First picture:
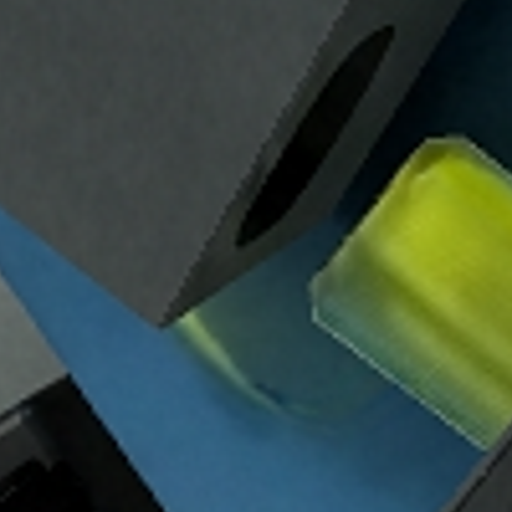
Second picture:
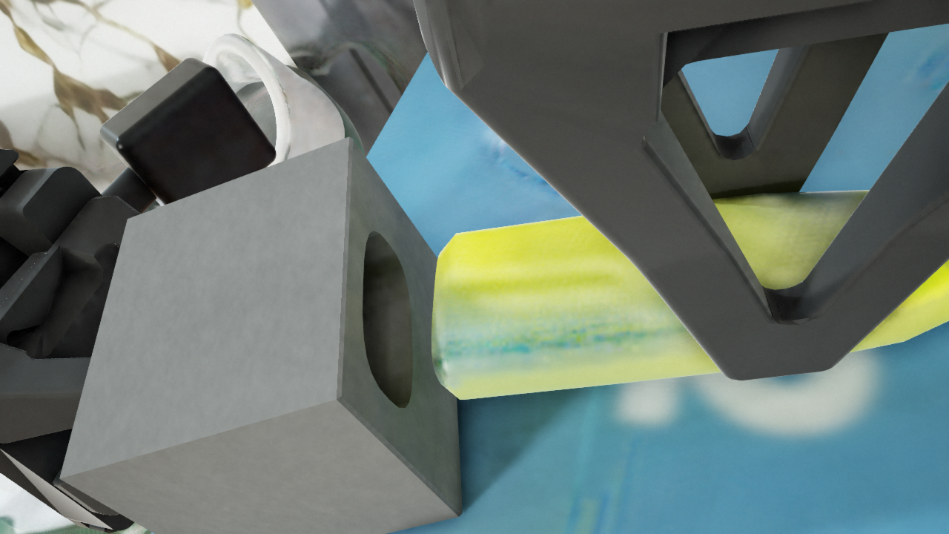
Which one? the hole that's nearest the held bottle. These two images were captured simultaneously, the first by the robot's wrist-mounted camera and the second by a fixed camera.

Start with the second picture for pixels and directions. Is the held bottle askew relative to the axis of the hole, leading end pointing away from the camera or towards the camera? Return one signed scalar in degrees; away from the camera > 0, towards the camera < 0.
-4.0
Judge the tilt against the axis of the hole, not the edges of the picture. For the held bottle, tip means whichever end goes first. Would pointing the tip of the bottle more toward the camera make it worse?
Yes
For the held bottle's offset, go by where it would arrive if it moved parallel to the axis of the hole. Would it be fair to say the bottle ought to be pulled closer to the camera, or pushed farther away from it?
pushed
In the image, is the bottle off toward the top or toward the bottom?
Bottom
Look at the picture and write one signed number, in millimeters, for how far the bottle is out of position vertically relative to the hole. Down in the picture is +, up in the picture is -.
+3 mm
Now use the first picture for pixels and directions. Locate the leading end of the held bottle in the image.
[365, 213]
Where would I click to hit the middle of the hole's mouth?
[314, 139]
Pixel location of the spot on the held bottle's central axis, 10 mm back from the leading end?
[437, 269]
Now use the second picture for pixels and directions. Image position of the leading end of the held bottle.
[441, 316]
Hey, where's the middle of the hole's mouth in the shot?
[388, 316]
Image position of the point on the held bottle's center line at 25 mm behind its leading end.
[602, 298]
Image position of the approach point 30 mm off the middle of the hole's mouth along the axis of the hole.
[566, 261]
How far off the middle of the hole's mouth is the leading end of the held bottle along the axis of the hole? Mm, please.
9 mm
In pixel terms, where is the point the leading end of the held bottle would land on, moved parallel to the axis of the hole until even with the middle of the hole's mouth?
[388, 332]
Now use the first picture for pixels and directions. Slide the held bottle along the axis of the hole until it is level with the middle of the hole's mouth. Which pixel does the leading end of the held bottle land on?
[300, 162]
